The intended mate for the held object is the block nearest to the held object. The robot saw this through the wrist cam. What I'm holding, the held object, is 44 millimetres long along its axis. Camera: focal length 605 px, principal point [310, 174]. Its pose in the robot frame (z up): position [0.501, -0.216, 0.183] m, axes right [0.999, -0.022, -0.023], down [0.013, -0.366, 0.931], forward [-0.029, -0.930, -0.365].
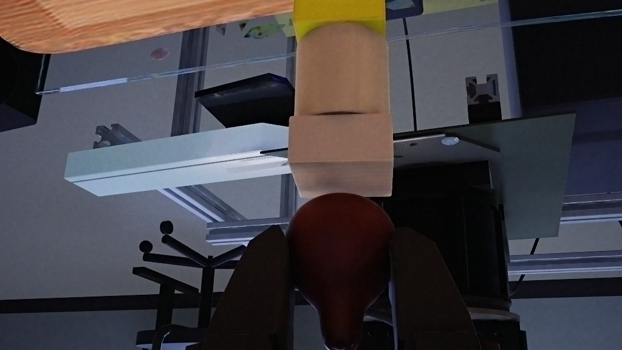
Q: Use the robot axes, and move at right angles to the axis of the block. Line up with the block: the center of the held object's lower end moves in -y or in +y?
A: +y
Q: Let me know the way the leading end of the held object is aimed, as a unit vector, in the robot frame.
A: [0.00, -0.36, -0.93]
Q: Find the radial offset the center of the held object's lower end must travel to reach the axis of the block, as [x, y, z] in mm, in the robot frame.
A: [0.6, 3.4, 0.0]
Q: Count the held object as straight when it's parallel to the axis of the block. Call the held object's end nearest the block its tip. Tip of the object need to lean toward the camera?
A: Yes
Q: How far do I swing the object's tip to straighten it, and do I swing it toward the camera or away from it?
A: 21°, toward the camera
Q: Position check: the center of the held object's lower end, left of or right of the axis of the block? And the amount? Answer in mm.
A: Left, 1 mm
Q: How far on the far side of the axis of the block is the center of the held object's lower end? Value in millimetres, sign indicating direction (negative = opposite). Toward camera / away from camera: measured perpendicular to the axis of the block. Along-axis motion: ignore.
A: 3
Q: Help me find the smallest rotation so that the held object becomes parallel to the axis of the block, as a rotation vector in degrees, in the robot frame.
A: [21, 0, 0]
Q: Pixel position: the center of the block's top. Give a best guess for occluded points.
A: [342, 181]
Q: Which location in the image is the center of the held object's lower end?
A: [340, 215]
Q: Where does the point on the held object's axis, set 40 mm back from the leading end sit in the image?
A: [341, 339]
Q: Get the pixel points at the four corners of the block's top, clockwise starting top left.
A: [286, 162], [394, 160], [392, 197], [299, 198]
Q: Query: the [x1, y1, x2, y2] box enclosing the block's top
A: [286, 160, 394, 198]
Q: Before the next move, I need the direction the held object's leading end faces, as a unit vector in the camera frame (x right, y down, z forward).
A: [0.03, -0.74, 0.67]
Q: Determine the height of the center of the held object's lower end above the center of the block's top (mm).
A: 10 mm
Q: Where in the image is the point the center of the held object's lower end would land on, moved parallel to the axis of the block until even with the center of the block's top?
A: [340, 185]
